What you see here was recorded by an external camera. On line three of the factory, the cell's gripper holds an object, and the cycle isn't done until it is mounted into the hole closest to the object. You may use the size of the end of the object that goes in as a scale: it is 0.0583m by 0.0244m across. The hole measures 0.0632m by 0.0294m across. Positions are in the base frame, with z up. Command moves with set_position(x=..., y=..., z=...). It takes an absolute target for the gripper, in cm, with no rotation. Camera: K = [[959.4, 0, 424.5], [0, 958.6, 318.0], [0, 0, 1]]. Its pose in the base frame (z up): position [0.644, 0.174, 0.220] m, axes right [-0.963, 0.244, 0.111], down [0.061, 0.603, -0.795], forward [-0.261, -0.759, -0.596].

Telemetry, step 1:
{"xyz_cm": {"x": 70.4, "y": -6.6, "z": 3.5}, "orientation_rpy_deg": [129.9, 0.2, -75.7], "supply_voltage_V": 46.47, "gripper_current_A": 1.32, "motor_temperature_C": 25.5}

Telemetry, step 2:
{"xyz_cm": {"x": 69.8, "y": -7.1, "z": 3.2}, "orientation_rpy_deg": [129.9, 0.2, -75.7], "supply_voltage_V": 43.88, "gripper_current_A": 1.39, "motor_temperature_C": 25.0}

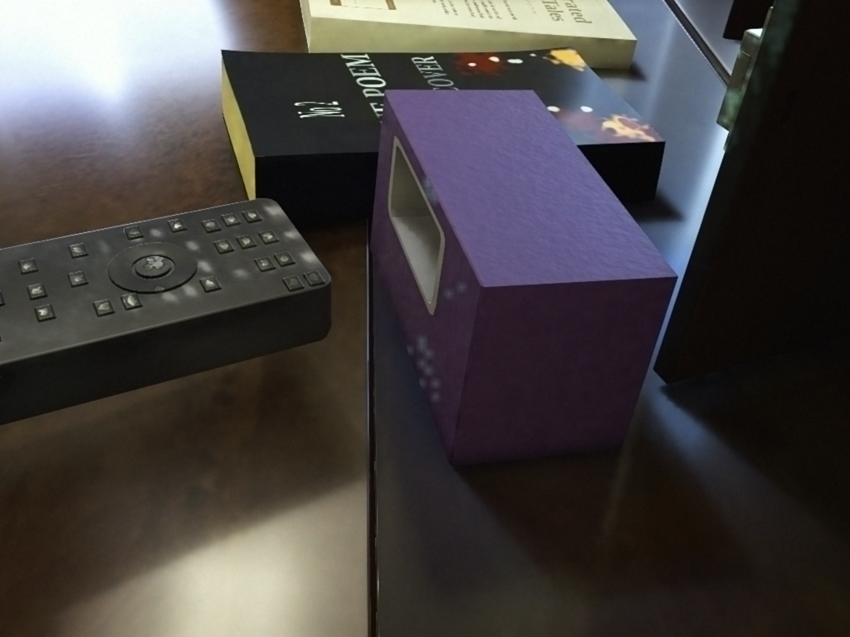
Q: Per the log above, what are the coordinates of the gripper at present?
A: {"x": 69.8, "y": -7.1, "z": 3.2}
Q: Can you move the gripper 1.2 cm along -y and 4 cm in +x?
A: set_position(x=73.8, y=-8.3, z=3.2)
